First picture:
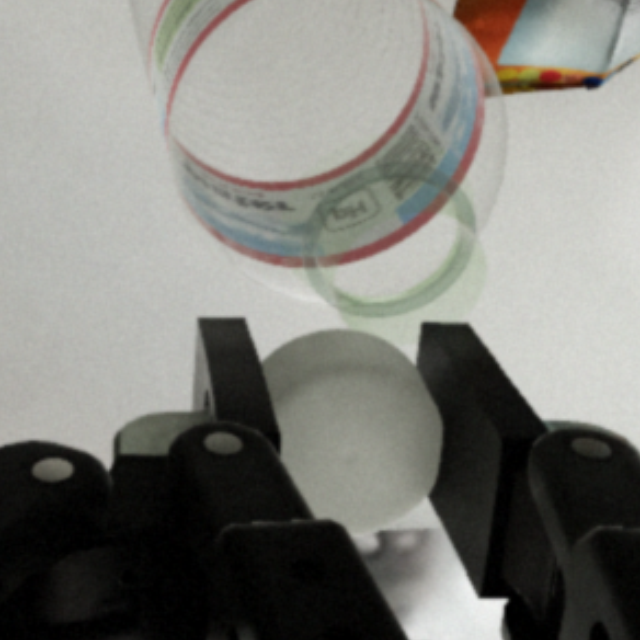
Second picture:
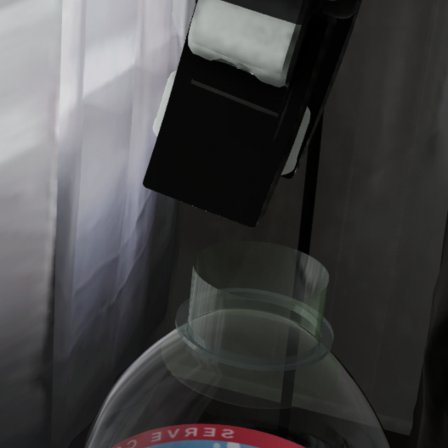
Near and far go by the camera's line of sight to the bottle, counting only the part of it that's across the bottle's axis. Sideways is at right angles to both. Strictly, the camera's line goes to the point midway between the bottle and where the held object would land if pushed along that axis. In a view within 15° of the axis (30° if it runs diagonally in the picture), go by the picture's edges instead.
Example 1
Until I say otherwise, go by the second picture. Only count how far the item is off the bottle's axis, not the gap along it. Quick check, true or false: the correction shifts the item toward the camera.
True

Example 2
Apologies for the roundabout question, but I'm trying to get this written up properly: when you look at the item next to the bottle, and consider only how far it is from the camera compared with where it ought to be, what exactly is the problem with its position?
It's too far from the camera

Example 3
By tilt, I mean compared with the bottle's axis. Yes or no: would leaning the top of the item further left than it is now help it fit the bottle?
yes

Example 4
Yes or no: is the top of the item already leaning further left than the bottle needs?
no

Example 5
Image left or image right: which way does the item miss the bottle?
Image left

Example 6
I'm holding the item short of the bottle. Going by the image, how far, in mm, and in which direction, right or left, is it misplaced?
8.8 mm, left
